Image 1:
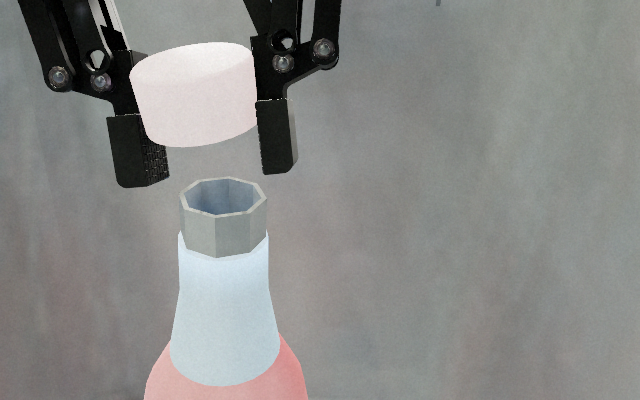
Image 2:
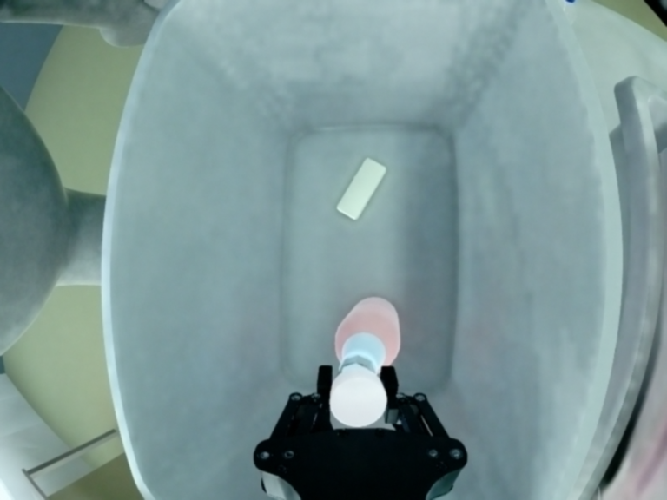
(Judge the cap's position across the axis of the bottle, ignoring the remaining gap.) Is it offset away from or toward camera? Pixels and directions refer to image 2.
Toward
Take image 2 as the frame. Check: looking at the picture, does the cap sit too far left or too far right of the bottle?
Too far right
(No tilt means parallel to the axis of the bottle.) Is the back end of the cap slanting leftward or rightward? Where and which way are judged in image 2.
It slants rightward.
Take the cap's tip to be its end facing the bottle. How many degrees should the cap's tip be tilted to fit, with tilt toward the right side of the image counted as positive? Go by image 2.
8°
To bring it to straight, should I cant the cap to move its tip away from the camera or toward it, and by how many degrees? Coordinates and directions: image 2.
Tip toward the camera, 6°
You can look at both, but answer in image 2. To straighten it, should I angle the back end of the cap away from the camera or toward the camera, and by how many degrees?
Away from the camera, 6 degrees
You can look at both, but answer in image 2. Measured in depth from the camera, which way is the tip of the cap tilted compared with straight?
Away from the camera
